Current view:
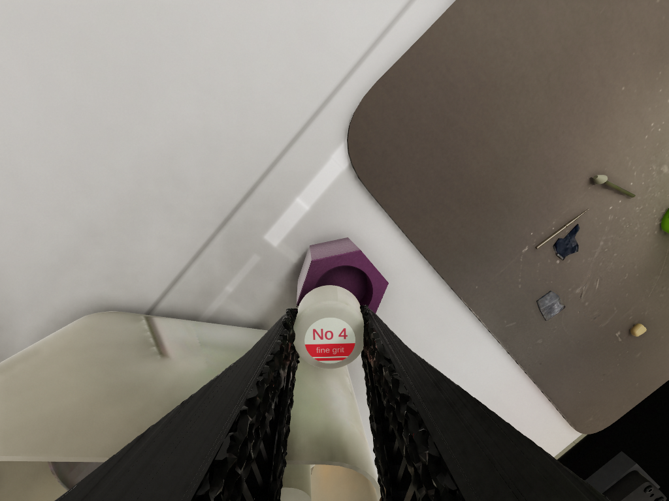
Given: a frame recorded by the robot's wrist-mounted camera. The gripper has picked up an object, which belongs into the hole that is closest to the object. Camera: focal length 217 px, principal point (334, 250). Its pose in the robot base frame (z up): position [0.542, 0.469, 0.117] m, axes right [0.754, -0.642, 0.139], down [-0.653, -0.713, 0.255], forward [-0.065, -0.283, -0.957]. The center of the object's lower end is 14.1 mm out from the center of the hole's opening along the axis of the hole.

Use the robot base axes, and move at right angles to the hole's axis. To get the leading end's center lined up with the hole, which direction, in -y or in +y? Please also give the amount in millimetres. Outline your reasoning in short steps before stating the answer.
Move right ≈ 9.9 mm, along [0.91, -0.42, 0.00]
Move away from the camera ≈ -0.9 mm, along [-0.42, -0.91, 0.00]
y: 9.9 × -0.42 + -0.9 × -0.91 = -3.3 mm
So: -y, 3.3 mm

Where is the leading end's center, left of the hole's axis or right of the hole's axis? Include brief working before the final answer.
Leading end at (329, 315), hole at (343, 294)
Gap along the axis ≈ 14.1 mm
Pushed straight in, it lands at (326, 301)
Its miss has a component of 18.5 px left
Scale that way ≈ 1.88 px/mm
Offset = 18.5 / 1.88 = 9.8 mm
So: left

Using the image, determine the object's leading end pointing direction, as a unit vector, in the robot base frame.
[0.05, -0.13, -0.99]

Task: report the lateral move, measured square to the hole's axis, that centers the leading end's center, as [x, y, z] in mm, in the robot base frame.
[9.3, -3.3, 0.0]

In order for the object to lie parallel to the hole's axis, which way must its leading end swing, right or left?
left

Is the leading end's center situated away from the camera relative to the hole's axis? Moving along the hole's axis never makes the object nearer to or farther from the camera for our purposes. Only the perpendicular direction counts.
yes

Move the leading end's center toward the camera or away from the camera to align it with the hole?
toward

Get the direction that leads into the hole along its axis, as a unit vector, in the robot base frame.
[0.00, 0.00, -1.00]

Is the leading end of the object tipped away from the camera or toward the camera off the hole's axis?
away

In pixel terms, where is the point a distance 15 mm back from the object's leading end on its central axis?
(329, 333)

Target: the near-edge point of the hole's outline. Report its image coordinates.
(335, 266)

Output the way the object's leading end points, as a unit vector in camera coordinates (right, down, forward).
[-0.02, -0.19, 0.98]

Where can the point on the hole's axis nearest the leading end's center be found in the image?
(349, 307)
